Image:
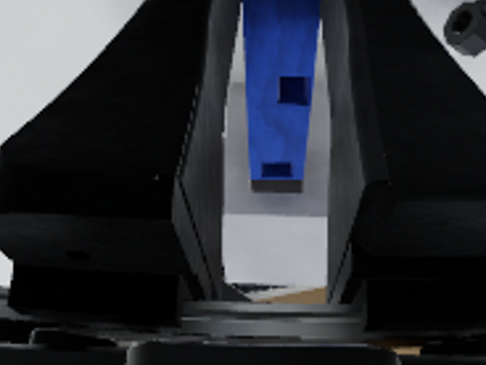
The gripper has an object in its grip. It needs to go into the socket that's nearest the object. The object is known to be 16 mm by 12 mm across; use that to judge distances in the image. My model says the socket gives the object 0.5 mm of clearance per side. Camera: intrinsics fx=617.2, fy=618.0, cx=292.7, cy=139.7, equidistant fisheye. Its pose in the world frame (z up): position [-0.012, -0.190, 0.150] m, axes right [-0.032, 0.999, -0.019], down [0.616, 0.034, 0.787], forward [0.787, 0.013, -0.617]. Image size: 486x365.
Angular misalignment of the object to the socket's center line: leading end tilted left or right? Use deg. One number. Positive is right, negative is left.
0
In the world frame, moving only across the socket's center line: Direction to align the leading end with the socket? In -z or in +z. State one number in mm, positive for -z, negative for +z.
+0.6
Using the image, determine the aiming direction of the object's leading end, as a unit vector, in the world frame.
[0.99, -0.01, -0.10]
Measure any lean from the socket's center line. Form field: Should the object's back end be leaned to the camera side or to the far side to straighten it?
The back end should be leaned 6° to the far side.
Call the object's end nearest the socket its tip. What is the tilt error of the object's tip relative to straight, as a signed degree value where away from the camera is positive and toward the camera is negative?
+6°
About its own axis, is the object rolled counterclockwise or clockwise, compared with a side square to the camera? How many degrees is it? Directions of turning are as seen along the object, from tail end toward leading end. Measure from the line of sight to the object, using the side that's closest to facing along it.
Counterclockwise, 2 degrees
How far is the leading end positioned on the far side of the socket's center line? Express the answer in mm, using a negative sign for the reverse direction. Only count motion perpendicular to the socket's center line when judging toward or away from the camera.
-0.6
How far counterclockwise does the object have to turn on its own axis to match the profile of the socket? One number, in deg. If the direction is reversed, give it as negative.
-3
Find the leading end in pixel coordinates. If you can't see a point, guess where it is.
x=276, y=162
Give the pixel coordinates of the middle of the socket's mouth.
x=276, y=175
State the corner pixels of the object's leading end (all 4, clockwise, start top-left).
x=250, y=146, x=301, y=145, x=303, y=180, x=249, y=180
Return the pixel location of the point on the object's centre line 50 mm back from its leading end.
x=279, y=56
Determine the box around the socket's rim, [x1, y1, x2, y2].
[247, 157, 303, 193]
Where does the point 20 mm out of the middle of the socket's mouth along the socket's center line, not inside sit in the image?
x=276, y=135
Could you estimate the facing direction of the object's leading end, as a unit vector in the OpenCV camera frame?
[-0.04, 0.53, 0.85]
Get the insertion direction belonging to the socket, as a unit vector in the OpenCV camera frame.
[-0.03, 0.62, 0.79]
